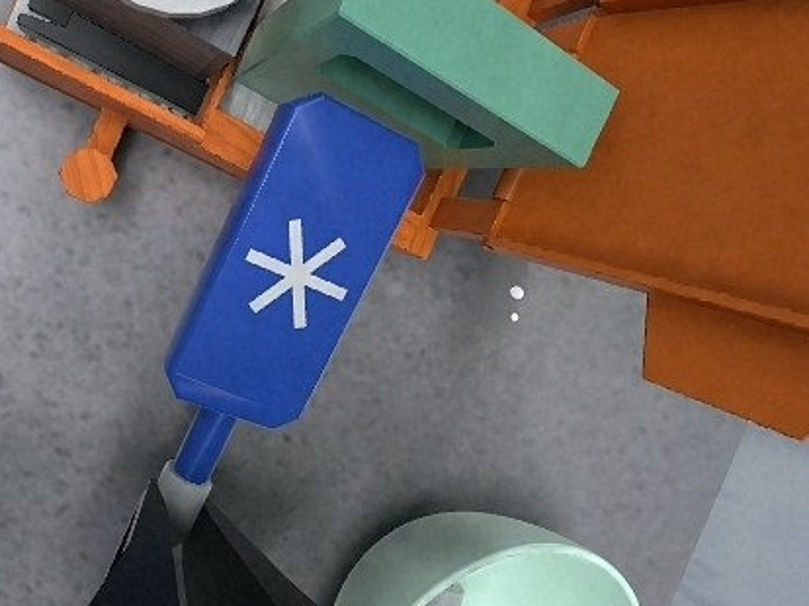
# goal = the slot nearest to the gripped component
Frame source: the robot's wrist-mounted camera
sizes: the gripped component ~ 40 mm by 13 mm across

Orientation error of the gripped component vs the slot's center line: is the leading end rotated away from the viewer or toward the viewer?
toward

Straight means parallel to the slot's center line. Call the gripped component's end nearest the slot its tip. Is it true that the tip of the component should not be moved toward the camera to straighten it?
Yes

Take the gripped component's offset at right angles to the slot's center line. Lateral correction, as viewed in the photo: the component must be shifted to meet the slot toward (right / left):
Right

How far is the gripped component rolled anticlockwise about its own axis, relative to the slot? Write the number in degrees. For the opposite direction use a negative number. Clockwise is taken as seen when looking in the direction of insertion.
2

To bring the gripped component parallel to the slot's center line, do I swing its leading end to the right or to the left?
left

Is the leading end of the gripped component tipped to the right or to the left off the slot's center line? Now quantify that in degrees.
right, 2°
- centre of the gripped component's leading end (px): (363, 117)
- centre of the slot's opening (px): (404, 106)
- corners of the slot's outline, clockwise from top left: (311, 67), (346, 51), (501, 146), (450, 149)
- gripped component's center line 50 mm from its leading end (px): (276, 295)

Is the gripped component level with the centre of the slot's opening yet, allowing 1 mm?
no
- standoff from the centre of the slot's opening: 6 mm
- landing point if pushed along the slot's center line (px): (373, 96)
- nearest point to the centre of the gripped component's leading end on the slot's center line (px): (394, 127)
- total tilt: 7°
